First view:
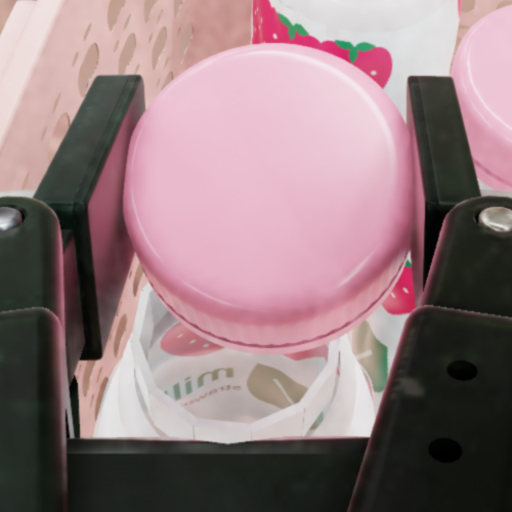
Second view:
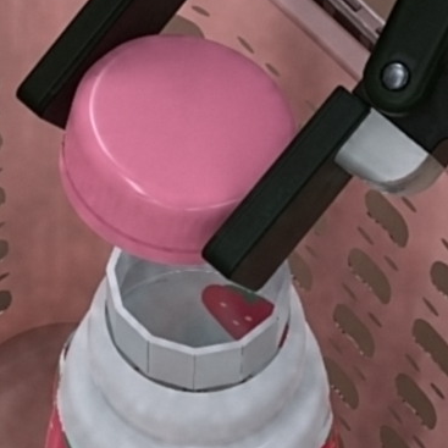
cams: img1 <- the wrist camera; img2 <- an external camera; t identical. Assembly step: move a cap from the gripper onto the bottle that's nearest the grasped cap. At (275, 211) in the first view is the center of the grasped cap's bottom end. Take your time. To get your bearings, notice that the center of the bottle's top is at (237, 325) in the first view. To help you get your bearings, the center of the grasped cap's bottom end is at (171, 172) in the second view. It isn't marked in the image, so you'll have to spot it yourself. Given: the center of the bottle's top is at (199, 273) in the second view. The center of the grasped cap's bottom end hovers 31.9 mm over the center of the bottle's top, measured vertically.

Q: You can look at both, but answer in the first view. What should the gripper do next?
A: Tilt the cap's upper end 4° right and 10° farther from the camera, pivoting on its leading end. Shift the cap 5.5 mm left and 2.3 mm closer to the camera. Then guide it straight on.
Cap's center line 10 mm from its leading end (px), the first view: (271, 185)
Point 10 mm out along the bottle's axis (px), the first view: (237, 297)
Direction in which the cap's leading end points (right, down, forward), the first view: [0.00, 0.54, 0.84]
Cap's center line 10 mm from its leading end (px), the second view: (181, 137)
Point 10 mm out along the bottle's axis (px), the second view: (200, 245)
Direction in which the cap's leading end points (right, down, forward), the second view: [-0.14, 0.65, 0.74]
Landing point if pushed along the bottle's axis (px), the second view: (168, 264)
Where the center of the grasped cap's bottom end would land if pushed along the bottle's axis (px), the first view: (271, 312)
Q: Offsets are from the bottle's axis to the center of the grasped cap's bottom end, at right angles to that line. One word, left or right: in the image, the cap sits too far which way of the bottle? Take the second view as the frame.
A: left
